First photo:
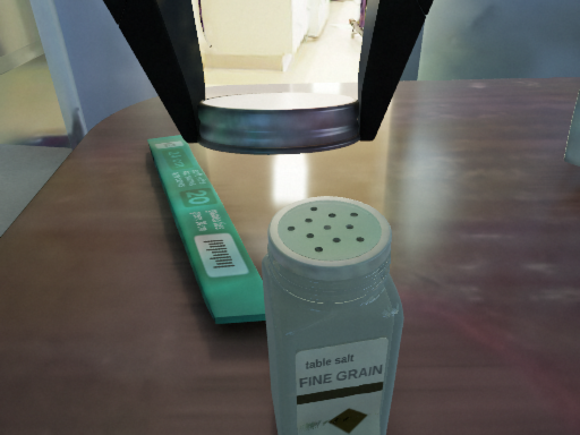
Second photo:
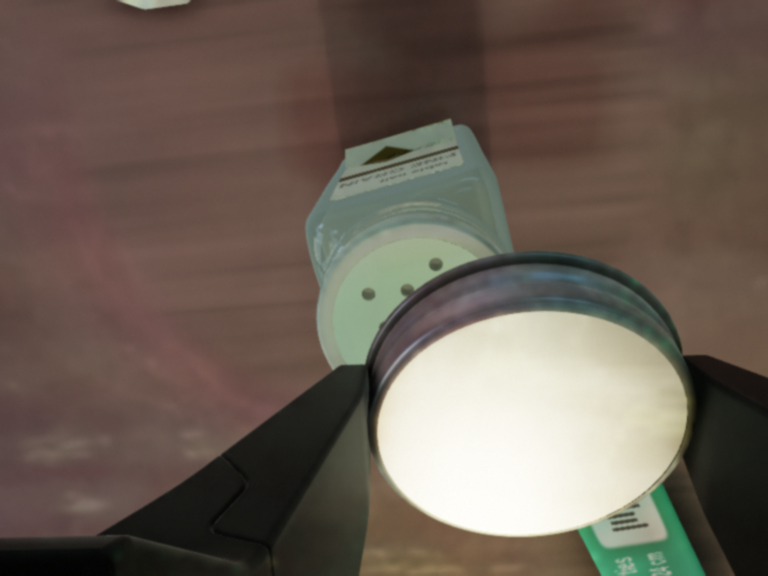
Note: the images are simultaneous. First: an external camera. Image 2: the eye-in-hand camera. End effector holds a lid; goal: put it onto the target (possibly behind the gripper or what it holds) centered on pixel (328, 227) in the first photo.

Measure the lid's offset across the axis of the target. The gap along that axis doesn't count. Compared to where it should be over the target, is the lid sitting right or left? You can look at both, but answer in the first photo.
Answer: left
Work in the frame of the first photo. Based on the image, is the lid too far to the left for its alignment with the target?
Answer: Yes
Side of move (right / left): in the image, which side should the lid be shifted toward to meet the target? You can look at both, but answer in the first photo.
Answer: Right
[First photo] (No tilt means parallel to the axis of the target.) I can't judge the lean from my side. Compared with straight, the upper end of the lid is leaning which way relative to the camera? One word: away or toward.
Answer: away
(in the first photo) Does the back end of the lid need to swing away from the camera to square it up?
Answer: No
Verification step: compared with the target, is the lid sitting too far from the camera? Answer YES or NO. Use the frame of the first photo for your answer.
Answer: NO
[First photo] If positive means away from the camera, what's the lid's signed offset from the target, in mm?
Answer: -2.8 mm
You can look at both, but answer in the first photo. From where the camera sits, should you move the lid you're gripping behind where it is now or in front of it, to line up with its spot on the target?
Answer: Behind
